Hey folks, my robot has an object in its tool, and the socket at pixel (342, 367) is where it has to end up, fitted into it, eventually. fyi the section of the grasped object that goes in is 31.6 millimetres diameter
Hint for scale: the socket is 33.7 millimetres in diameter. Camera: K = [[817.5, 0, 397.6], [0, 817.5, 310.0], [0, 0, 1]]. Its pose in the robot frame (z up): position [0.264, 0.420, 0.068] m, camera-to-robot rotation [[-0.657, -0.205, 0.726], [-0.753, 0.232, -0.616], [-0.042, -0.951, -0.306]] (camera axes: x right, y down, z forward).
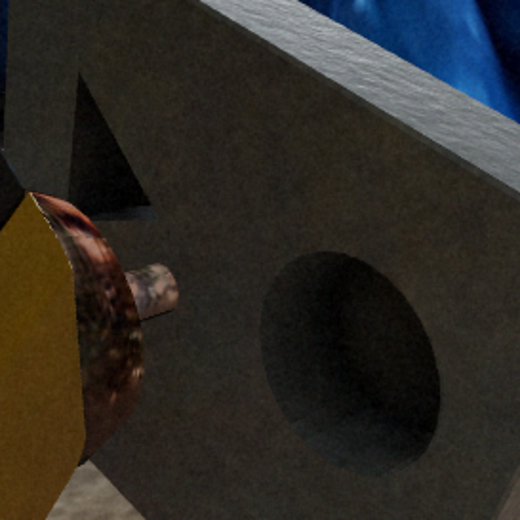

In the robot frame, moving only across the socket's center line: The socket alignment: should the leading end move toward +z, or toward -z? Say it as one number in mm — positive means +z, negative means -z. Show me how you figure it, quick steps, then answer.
Move toward the bottom of the picture ≈ 19.0 mm, along [-0.39, -0.08, -0.92]
Move further from the camera ≈ -9.2 mm, along [0.90, 0.17, -0.40]
z: 19.0 × -0.92 + -9.2 × -0.4 = -13.8 mm
Final answer: -13.8
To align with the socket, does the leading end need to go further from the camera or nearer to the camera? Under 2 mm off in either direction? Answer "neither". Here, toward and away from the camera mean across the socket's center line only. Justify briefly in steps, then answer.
Leading end at (161, 288), socket at (342, 367)
Gap along the axis ≈ 16.8 mm
Pushed straight in, it lands at (256, 260)
Its miss has a component of 42.2 px further from the camera
Scale that way ≈ 4.59 px/mm
Offset = 42.2 / 4.59 = 9.2 mm
Final answer: Nearer
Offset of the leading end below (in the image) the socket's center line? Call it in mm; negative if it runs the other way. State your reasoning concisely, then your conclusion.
Leading end at (161, 288), socket at (342, 367)
Gap along the axis ≈ 16.8 mm
Pushed straight in, it lands at (256, 260)
Its miss has a component of 130.9 px toward the top of the picture
Scale that way ≈ 6.9 px/mm
Offset = 130.9 / 6.9 = 19.0 mm
Final answer: -19.0
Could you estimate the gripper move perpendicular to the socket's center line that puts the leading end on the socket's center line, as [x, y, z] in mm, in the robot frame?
[-15.7, -3.0, -13.7]
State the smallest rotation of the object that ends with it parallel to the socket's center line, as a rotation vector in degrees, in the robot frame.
[0, 0, 1]
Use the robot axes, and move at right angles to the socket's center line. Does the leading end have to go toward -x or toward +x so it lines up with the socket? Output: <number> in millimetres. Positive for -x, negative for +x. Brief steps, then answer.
Move toward the bottom of the picture ≈ 19.0 mm, along [-0.39, -0.08, -0.92]
Move further from the camera ≈ -9.2 mm, along [0.90, 0.17, -0.40]
x: 19.0 × -0.39 + -9.2 × 0.9 = -15.7 mm
Final answer: 15.7
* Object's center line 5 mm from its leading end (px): (129, 297)
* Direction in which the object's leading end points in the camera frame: [0.62, -0.27, 0.73]
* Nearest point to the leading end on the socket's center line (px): (254, 409)
